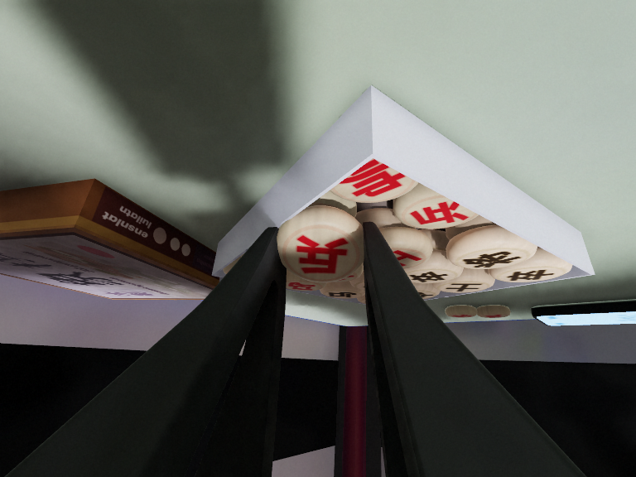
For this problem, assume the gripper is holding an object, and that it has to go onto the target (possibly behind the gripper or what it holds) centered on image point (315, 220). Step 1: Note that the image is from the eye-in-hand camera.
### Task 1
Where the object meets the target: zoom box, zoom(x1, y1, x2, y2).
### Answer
zoom(280, 120, 430, 270)
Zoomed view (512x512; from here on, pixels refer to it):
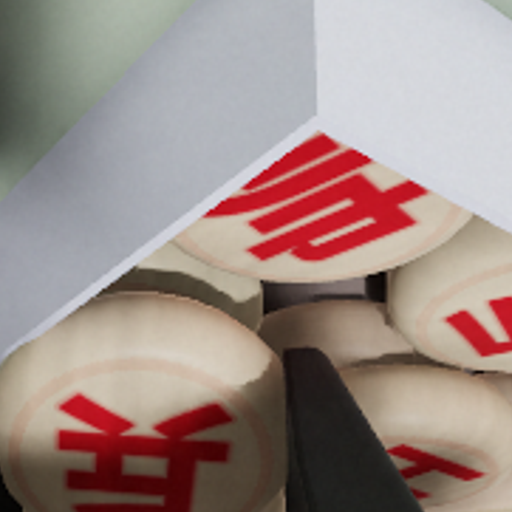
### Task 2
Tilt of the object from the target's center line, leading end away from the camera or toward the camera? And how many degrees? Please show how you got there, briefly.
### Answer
If it were straight, the object would be seen about 67° from end-on
It's seen about 40° from end-on
Its back end leans 67 - 40 = 27° toward the camera, so its leading end points away from the camera
Answer: Away, 27°
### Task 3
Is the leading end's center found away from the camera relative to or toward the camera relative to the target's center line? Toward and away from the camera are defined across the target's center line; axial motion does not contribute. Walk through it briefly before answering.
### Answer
Leading end at [144, 401], target at [123, 341]
Gap along the axis ≈ 8.1 mm
Pushed straight on, it lands at [148, 321]
Its miss has a component of 21.9 px toward the camera
Scale that way ≈ 4.84 px/mm
Offset = 21.9 / 4.84 = 4.5 mm
Answer: Toward
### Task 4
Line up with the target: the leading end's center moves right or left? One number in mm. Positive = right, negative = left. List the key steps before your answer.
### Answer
Leading end at [144, 401], target at [123, 341]
Gap along the axis ≈ 8.1 mm
Pushed straight on, it lands at [148, 321]
Its miss has a component of 24.1 px right
Scale that way ≈ 10.58 px/mm
Offset = 24.1 / 10.58 = 2.3 mm
Answer: -2.3
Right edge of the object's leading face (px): [286, 411]
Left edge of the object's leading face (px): [3, 391]
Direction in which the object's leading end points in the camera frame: [0.06, -0.65, 0.76]
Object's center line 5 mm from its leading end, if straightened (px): [141, 454]
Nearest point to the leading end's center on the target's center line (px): [118, 419]
